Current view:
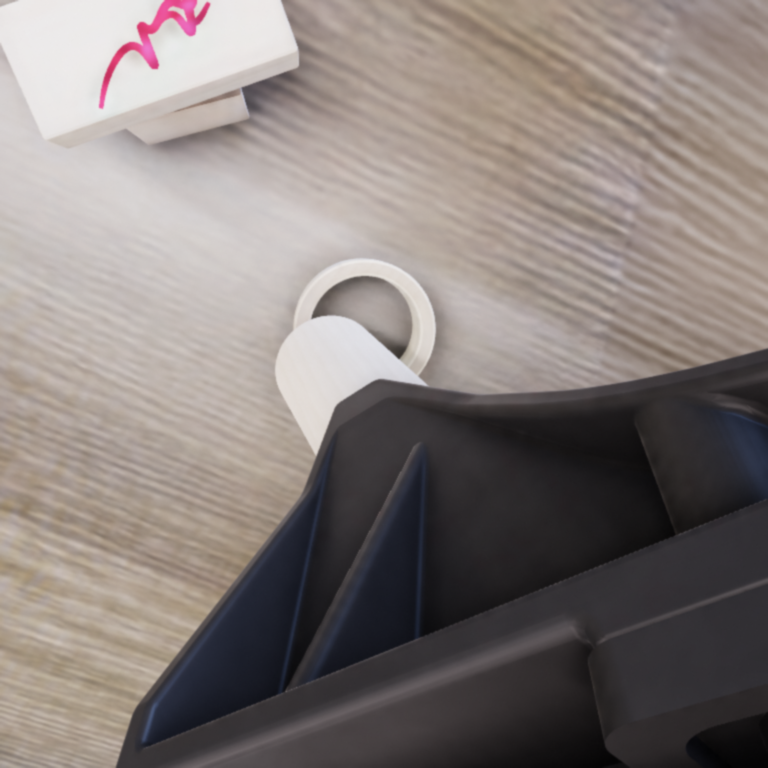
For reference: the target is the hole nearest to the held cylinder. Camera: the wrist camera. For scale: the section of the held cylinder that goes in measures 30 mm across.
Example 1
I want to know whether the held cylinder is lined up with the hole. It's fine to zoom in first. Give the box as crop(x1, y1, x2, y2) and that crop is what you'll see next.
crop(210, 240, 530, 560)
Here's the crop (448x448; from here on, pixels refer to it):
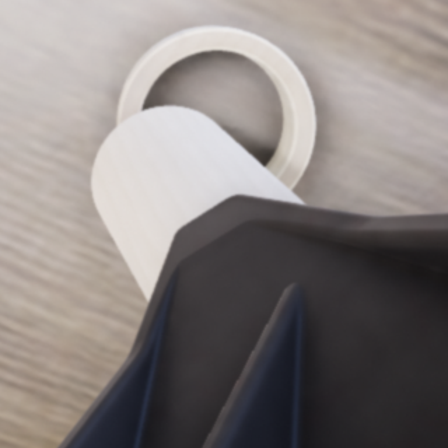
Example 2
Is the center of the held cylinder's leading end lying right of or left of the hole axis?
left
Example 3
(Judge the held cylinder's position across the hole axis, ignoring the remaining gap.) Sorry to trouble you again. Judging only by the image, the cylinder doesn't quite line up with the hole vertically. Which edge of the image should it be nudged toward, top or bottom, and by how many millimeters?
Top, 8.8 mm
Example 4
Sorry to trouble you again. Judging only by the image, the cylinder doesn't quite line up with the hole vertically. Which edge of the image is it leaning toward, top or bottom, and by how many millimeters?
Bottom, 8.8 mm
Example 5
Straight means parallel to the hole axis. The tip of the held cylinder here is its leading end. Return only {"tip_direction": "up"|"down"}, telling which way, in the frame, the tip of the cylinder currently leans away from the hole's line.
{"tip_direction": "up"}
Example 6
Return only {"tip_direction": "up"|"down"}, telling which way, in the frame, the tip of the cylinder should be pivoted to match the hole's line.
{"tip_direction": "down"}
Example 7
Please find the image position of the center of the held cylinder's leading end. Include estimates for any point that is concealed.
(165, 177)
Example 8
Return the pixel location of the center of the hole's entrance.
(217, 128)
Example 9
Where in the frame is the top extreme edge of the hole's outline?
(217, 47)
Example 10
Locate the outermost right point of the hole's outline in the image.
(296, 127)
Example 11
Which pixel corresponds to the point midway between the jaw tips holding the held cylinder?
(280, 276)
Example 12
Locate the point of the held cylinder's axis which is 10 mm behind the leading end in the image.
(178, 194)
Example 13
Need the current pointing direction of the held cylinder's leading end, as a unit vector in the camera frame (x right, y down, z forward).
[-0.33, -0.35, 0.88]
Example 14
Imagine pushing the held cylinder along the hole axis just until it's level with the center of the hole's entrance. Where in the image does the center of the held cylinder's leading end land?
(163, 170)
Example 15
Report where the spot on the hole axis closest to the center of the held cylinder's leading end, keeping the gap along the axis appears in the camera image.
(221, 133)
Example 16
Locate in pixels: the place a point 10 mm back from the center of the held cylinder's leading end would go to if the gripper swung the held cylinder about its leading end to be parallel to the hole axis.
(167, 187)
